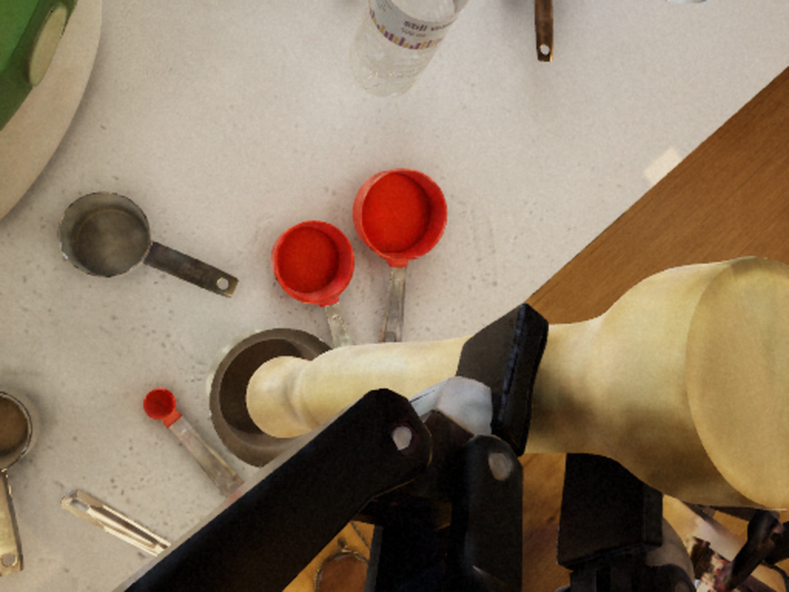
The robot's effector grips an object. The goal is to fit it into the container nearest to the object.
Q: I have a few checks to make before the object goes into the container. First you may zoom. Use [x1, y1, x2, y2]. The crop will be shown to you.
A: [150, 260, 440, 550]
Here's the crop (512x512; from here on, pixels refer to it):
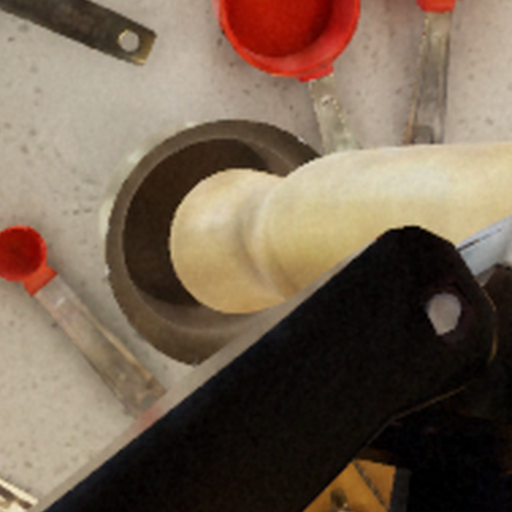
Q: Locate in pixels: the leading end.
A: [239, 240]
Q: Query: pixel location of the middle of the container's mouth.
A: [233, 244]
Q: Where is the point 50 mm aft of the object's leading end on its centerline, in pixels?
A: [289, 238]
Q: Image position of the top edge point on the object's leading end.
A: [238, 170]
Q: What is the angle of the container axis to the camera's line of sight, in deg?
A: 8 deg
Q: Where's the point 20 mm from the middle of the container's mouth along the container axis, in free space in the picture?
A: [240, 249]
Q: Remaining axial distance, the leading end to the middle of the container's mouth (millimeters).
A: Can't tell exactly from nearly end-on: about 19 to 59 mm. A look from the side would help.
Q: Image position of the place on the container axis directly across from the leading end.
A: [242, 250]
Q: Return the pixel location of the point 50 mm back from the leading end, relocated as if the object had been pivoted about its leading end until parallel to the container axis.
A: [260, 254]
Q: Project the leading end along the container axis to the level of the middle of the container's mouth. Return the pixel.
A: [230, 234]
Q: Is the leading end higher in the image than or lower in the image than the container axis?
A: Higher
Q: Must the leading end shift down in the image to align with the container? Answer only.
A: Yes
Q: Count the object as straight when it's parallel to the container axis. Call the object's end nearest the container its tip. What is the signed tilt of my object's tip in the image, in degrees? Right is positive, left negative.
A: -9°
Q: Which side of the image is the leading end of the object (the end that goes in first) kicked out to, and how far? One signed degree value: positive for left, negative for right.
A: 9°
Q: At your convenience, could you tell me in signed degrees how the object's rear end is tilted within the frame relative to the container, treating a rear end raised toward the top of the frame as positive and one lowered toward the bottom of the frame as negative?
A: +4°
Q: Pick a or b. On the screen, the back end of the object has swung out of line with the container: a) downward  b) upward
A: b
